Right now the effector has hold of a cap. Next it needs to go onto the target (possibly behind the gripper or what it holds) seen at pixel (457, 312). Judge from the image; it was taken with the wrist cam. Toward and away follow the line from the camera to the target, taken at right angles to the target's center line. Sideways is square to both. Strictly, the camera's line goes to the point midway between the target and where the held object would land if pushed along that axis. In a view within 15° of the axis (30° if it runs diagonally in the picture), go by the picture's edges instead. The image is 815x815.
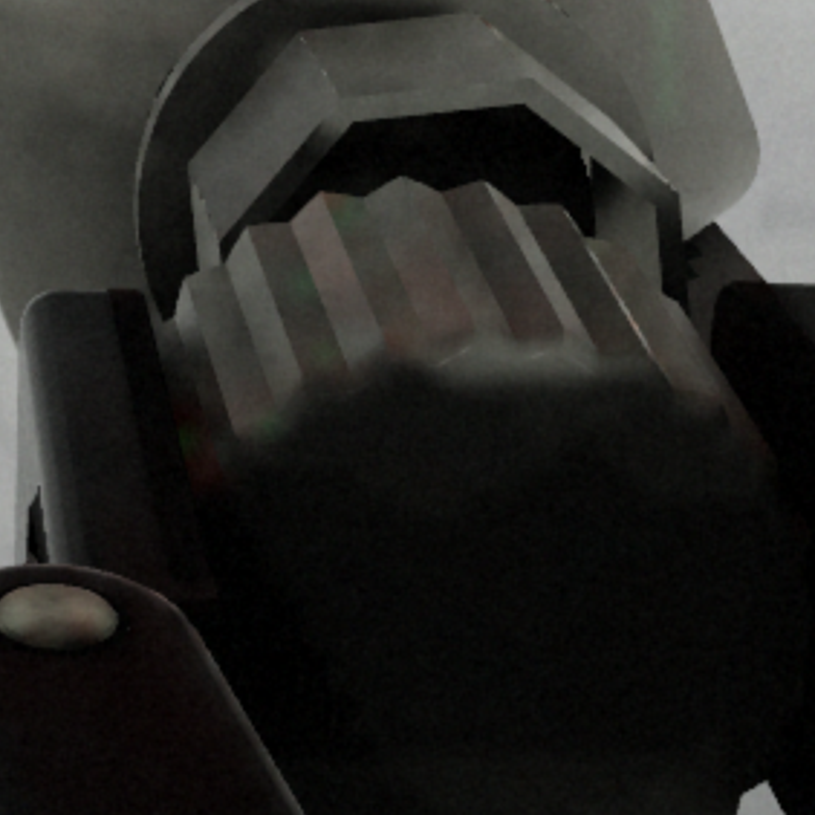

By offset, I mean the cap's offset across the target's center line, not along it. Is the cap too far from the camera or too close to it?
Too far from the camera, by 3.6 mm.
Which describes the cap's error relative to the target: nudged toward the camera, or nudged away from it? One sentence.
It's nudged away from the camera.
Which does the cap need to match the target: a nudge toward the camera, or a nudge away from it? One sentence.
It needs a nudge toward the camera.
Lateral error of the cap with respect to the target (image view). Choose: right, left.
Left
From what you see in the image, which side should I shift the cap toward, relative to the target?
The right
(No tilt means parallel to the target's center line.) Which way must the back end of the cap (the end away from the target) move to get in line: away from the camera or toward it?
Toward it
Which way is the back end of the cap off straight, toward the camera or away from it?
Away from the camera, by 4.2°.
